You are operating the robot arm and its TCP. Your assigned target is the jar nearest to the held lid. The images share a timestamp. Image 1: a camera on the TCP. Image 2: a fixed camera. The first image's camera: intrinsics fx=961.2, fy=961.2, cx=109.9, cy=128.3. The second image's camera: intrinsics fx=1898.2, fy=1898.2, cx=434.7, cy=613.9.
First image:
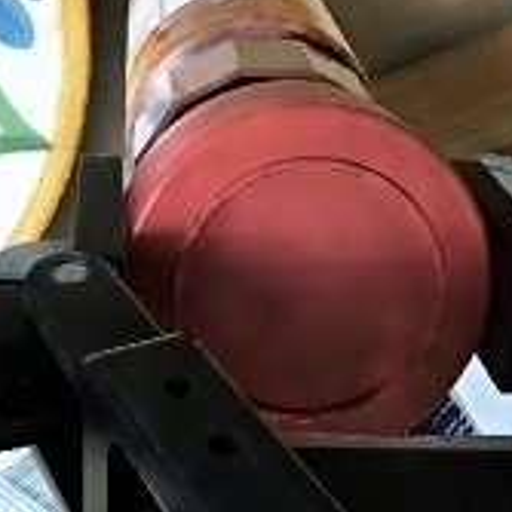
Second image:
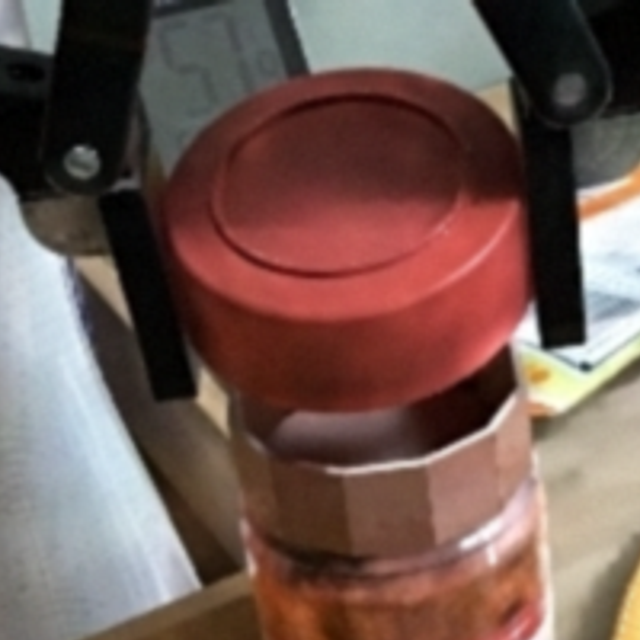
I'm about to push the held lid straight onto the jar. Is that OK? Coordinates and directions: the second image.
No. Tilt the held lid's back end 14° to the far side, pivoting on its leading end. Then push it straight on.
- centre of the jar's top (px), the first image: [266, 193]
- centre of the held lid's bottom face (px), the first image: [283, 250]
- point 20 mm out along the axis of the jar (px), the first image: [283, 249]
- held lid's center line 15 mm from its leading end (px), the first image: [302, 279]
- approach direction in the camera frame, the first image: [0.01, -0.40, 0.92]
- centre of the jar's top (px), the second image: [375, 382]
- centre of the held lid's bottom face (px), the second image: [358, 279]
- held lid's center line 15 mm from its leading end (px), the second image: [344, 207]
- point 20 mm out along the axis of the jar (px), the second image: [358, 275]
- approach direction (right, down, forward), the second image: [0.11, 0.76, 0.65]
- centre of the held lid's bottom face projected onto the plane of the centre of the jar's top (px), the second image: [373, 379]
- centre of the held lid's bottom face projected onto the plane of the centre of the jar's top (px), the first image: [267, 197]
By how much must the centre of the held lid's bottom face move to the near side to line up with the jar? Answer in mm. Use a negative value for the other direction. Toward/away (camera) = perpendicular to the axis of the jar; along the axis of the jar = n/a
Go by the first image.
+0.8
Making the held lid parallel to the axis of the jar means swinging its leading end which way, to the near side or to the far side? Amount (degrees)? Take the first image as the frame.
near side, 13°
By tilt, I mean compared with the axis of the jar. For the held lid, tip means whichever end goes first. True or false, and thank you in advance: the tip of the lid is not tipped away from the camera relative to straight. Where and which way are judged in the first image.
False
